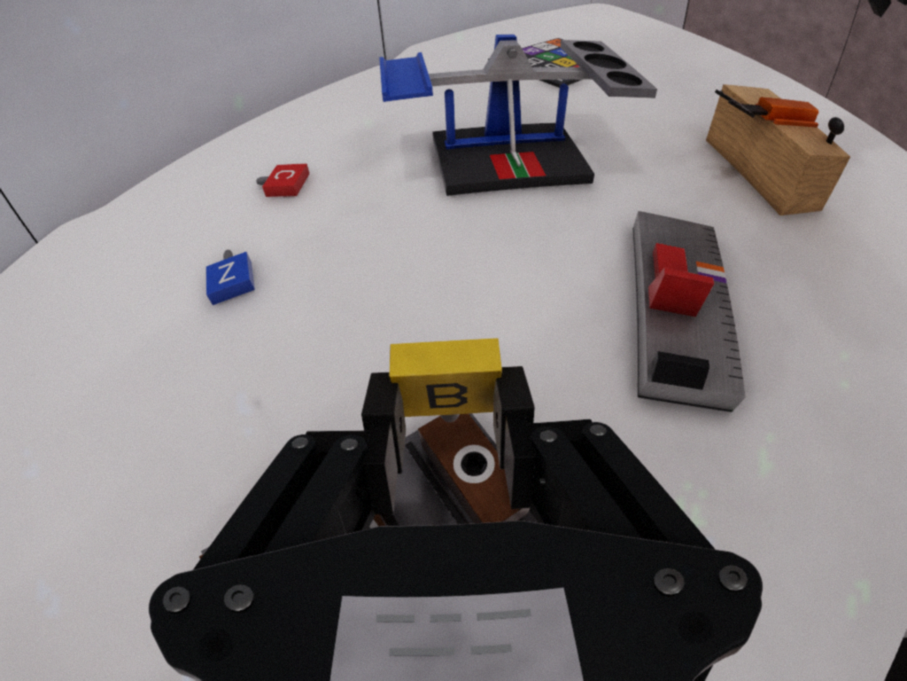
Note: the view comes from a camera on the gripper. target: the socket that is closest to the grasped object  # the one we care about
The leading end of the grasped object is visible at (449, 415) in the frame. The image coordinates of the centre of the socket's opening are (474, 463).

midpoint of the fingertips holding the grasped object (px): (447, 399)
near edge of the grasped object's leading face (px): (450, 423)
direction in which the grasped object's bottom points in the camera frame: [0.03, 0.54, 0.84]
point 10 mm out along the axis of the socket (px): (474, 453)
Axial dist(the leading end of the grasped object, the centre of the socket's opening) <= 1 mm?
no
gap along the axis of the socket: 24.3 mm
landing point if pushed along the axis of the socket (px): (452, 446)
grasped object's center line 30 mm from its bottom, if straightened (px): (445, 361)
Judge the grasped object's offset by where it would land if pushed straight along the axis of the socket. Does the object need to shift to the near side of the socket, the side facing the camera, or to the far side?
near
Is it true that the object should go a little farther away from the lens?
No
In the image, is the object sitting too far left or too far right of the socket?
Left
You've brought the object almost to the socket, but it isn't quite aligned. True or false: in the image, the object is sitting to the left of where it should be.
True
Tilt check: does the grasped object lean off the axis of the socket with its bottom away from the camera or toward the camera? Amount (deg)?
away, 3.0°
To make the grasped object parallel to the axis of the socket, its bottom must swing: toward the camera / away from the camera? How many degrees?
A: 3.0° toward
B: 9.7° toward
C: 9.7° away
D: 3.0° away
A
